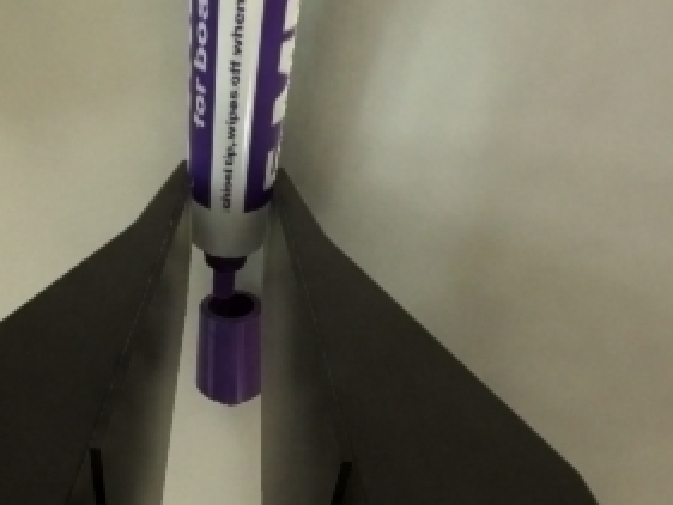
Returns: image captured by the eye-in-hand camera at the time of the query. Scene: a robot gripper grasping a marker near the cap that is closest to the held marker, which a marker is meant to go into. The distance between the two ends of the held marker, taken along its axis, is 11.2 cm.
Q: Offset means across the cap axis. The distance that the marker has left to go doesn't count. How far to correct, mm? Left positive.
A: -2.1 mm
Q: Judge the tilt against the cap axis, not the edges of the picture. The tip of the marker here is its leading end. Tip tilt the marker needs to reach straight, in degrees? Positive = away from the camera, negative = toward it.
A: -14°
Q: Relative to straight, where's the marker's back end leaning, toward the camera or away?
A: It's leaning toward the camera.
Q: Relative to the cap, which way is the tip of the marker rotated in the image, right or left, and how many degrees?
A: Left, 3 degrees
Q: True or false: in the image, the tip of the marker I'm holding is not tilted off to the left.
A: False
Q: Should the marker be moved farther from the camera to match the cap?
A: Yes
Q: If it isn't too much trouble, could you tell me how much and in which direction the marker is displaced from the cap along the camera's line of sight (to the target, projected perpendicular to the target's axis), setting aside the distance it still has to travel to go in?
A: 2.1 mm toward the camera
